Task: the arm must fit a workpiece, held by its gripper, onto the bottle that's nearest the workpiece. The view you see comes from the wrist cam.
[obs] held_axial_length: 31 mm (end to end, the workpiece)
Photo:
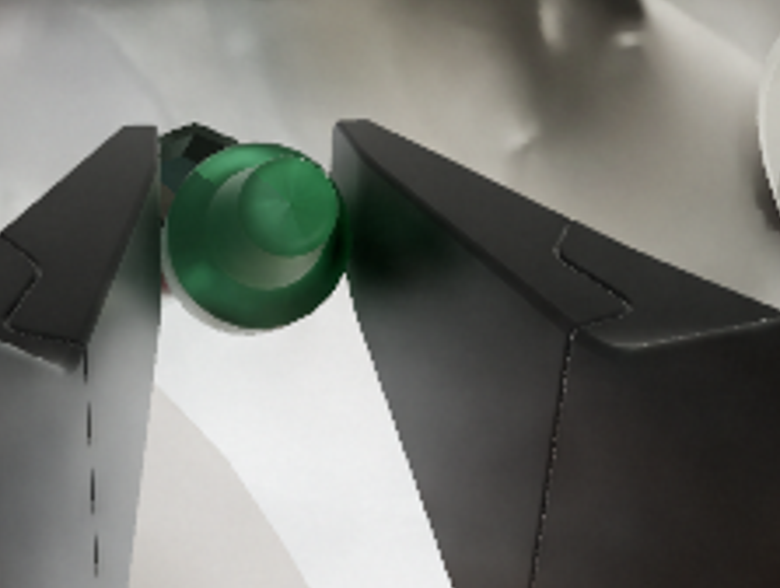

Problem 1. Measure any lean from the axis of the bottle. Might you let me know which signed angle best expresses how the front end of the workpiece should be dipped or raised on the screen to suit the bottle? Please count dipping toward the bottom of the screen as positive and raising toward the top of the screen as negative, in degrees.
+3°
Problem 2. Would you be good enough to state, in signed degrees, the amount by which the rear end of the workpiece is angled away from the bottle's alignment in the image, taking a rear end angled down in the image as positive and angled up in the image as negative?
+3°
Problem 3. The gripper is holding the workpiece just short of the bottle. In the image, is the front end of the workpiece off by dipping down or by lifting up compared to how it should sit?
up
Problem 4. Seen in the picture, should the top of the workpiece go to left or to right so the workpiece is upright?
right
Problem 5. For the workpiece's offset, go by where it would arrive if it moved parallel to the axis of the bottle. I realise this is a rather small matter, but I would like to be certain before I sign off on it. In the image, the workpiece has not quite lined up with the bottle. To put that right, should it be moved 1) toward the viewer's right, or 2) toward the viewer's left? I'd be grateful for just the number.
2
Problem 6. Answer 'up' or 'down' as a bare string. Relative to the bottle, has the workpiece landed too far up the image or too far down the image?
down
